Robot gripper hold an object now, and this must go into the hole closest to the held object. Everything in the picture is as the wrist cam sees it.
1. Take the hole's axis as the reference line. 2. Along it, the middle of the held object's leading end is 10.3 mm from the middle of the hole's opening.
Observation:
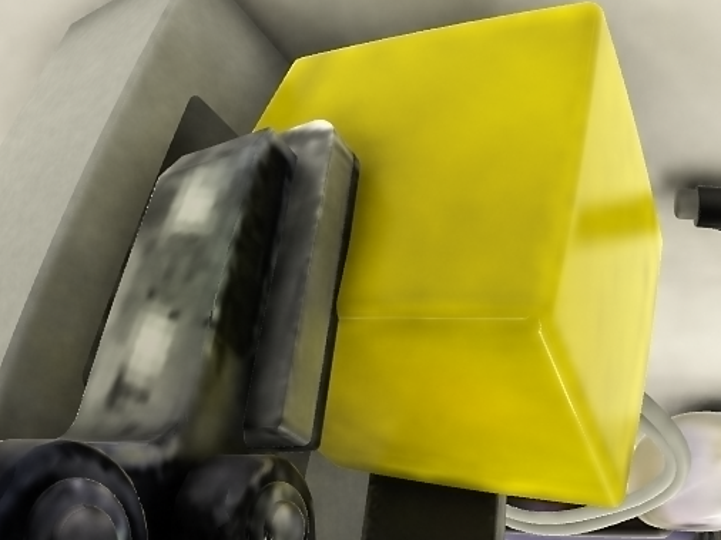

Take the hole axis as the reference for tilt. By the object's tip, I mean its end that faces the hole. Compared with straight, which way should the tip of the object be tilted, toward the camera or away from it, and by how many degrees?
Toward the camera, 2°

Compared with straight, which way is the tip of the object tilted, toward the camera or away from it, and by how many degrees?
Away from the camera, 2°

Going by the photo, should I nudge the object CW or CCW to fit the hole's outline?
Nudge it 7° CCW.

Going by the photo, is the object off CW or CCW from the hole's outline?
It's off 7° CW.

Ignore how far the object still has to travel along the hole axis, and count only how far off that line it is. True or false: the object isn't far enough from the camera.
False

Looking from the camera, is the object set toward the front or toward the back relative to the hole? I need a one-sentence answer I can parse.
It is set toward the back.

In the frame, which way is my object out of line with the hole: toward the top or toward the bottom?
top

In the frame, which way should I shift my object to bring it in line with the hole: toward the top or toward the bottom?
bottom

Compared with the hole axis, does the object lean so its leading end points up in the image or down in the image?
Up

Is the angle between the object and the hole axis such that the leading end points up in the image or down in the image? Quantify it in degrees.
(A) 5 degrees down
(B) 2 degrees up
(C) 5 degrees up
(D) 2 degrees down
C

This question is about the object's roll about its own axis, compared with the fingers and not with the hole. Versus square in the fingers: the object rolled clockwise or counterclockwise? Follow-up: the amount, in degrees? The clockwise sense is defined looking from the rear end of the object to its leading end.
Clockwise, 6 degrees

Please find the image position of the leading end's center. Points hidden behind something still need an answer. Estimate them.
x=314, y=269

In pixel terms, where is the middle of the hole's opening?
x=247, y=304

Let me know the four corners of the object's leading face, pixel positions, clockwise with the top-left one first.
x=293, y=55, x=416, y=246, x=334, y=468, x=147, y=306

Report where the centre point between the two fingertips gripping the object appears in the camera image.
x=380, y=257

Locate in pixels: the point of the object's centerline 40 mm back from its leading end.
x=555, y=267

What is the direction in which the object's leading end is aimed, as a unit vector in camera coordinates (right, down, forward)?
[-0.80, 0.02, 0.59]

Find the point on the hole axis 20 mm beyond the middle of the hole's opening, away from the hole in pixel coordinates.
x=350, y=295

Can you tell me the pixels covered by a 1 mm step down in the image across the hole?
6.1

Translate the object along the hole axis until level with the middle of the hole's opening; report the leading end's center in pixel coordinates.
x=265, y=275

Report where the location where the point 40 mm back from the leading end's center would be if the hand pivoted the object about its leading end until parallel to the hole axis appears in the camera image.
x=555, y=239

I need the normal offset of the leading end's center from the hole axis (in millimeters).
6.9 mm
